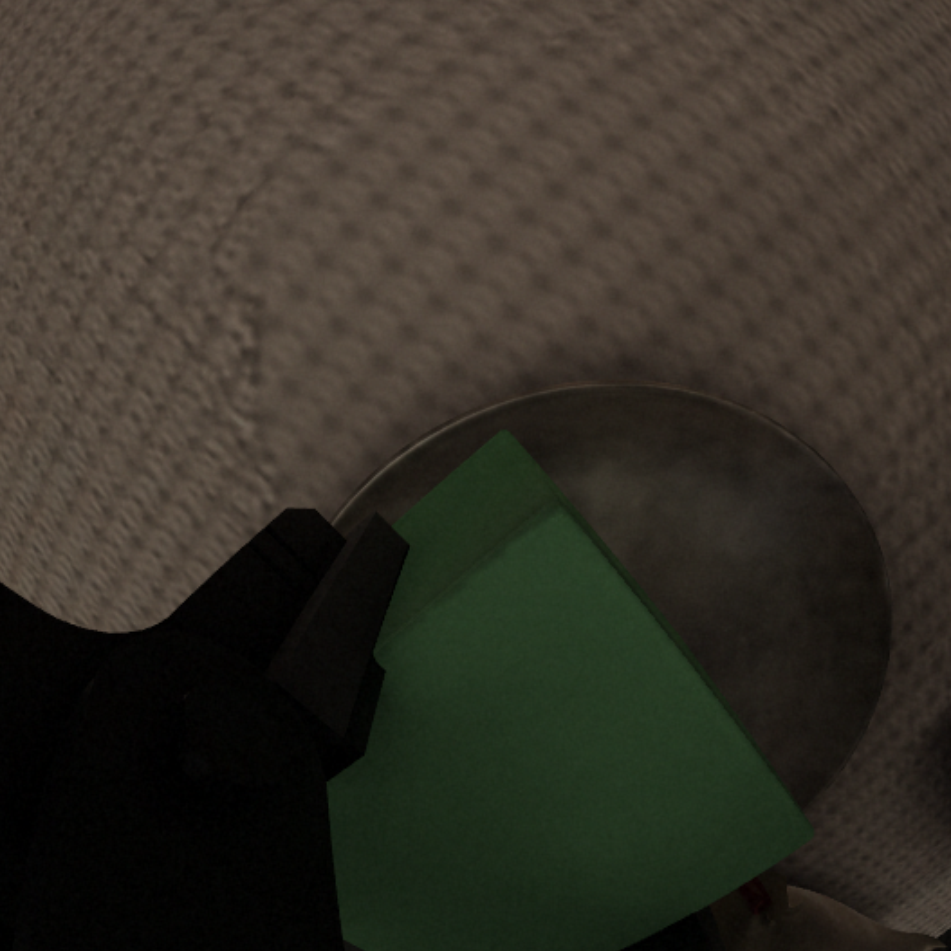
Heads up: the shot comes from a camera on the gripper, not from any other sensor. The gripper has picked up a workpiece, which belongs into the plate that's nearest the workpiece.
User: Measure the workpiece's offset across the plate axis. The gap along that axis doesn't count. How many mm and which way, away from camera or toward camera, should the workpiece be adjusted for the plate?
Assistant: 31 mm away from the camera.

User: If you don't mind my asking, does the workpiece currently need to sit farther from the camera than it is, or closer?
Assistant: farther

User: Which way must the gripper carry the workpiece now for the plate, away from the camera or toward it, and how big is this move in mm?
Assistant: Away from the camera, 31 mm.

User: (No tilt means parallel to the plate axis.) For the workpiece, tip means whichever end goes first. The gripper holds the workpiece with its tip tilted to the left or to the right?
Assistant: The tip is tilted to the left.

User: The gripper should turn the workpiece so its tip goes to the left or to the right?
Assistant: So the tip goes to the right.

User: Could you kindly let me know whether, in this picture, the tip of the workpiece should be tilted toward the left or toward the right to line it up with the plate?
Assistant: The tip should be tilted toward the right.

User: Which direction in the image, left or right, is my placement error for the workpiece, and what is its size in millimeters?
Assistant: Left, 20 mm
